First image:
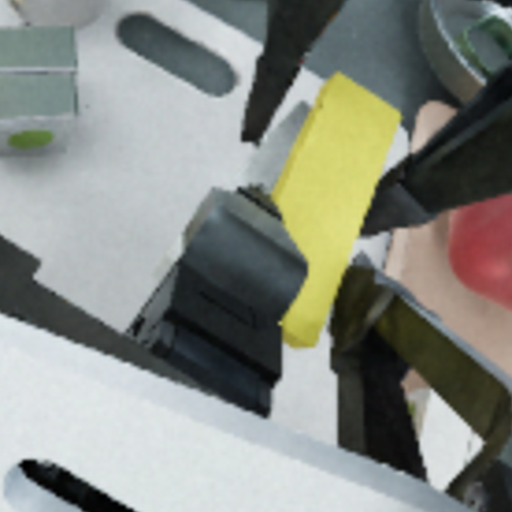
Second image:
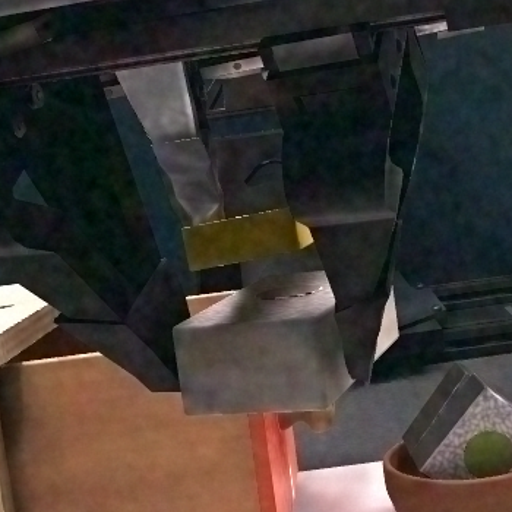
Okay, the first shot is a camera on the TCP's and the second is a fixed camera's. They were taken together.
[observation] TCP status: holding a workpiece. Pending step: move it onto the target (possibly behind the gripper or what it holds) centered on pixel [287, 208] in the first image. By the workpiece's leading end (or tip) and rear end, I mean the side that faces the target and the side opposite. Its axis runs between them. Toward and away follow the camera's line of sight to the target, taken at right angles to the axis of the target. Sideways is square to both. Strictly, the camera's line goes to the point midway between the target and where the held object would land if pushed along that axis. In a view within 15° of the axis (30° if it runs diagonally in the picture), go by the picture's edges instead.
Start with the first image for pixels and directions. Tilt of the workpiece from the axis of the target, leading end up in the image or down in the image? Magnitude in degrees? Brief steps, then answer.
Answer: Leading end at (312,203)
10 mm back along its center line: (328,194)
If it were straight, that would be at (327,191)
The difference has a component of 3.2 px down in the image
At about 3.72 px/mm, that's 3.2 / 3.72 = 0.9 mm
Its rear end leans asin(0.9 / 10) = 5° that way, so its leading end points up in the image
Final answer: up, 5°
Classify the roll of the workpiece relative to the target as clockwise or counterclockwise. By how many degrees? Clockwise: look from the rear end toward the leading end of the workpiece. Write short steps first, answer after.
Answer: Across its leading end, its midline runs from (276,180) to (347,226)
Matched to the target, that would run from (281,172) to (343,234)
So it's rolled about 13° counterclockwise
Final answer: counterclockwise, 13°
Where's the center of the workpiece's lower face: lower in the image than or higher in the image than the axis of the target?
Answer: lower
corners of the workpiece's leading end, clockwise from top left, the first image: (322,82), (385,125), (299,353), (219,302)
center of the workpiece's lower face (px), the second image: (266,252)
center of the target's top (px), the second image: (286,291)
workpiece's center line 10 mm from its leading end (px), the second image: (258,213)
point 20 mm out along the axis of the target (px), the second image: (275,213)
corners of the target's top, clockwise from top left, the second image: (159,327), (264,273), (390,261), (315,315)
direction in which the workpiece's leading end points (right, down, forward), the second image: [0.19, 0.98, 0.00]
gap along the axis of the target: 10.3 mm
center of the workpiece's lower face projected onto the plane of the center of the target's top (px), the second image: (272,292)
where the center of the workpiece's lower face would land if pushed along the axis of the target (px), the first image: (297,215)
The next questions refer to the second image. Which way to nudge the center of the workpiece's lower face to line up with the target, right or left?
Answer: right
